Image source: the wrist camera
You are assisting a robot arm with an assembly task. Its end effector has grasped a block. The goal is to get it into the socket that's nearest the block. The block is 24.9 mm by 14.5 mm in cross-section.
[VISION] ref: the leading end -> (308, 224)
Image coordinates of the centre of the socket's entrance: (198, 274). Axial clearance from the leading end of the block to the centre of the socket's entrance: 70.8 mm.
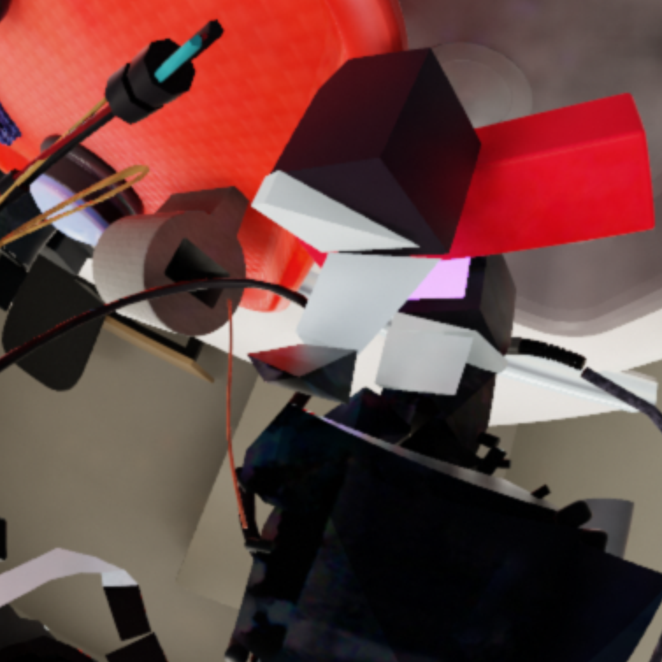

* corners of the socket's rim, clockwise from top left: (184, 236), (230, 274), (212, 309), (163, 273)
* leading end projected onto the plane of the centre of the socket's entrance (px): (174, 228)
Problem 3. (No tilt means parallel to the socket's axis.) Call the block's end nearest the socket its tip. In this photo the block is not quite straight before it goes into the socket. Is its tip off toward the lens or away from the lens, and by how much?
Toward the lens, 3°
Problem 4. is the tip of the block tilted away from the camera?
no
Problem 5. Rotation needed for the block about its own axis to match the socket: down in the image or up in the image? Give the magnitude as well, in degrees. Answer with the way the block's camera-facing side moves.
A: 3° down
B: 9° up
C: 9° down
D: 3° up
C
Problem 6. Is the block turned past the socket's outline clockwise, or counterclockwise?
clockwise
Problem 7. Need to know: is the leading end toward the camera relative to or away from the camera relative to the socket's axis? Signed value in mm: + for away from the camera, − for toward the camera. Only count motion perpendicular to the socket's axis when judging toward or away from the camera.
-11.9
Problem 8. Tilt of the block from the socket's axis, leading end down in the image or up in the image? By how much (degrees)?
down, 6°
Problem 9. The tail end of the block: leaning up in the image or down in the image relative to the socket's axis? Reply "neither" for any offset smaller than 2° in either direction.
up
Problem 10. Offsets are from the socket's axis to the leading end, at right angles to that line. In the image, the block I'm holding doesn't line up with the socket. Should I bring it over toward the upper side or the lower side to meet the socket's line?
lower
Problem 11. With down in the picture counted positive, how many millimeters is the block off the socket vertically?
-17.1 mm
